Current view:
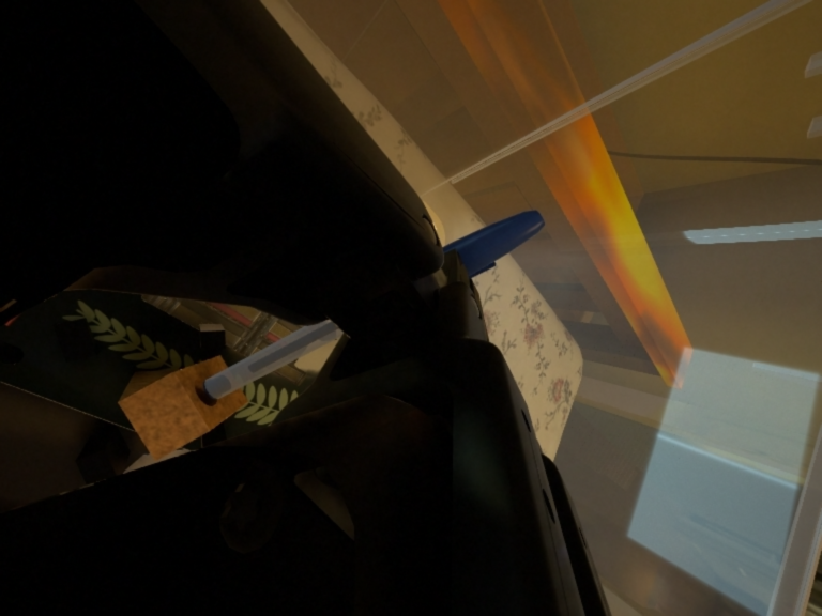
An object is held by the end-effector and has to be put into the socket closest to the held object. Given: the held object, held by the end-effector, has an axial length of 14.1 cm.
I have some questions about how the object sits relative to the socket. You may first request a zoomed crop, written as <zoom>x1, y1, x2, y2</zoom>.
<zoom>170, 330, 310, 470</zoom>
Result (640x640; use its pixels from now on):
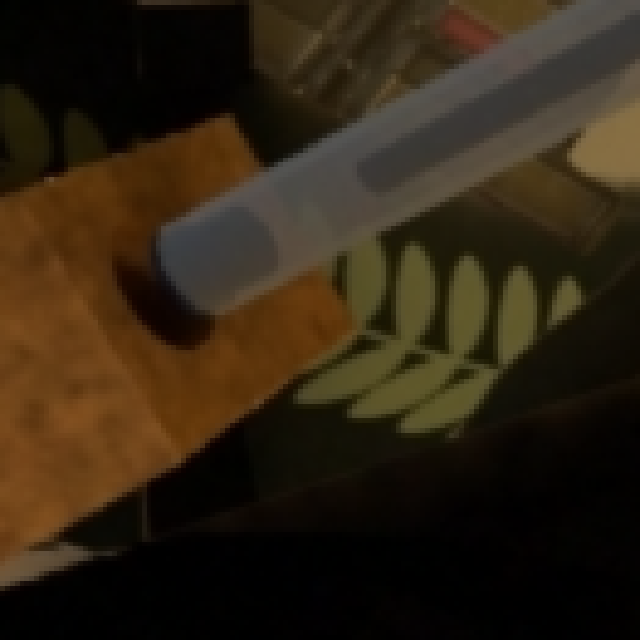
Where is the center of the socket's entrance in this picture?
[164, 283]
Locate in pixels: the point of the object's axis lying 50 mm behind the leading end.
[604, 53]
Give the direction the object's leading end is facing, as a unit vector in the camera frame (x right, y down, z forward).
[-0.86, 0.43, 0.27]
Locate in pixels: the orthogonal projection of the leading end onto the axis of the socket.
[193, 266]
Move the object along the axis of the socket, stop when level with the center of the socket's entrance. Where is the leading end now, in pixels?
[150, 292]
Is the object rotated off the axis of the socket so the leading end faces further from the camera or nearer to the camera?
Further
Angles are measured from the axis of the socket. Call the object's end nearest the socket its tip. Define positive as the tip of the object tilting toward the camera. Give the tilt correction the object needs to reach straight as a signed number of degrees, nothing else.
16
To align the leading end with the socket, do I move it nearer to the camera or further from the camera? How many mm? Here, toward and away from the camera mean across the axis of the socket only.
Further, 2 mm
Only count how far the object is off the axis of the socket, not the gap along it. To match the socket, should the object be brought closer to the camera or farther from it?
Farther
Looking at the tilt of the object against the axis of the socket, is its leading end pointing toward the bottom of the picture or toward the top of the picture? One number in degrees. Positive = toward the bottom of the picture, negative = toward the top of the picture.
-1
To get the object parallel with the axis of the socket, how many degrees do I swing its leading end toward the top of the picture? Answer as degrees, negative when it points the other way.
-1
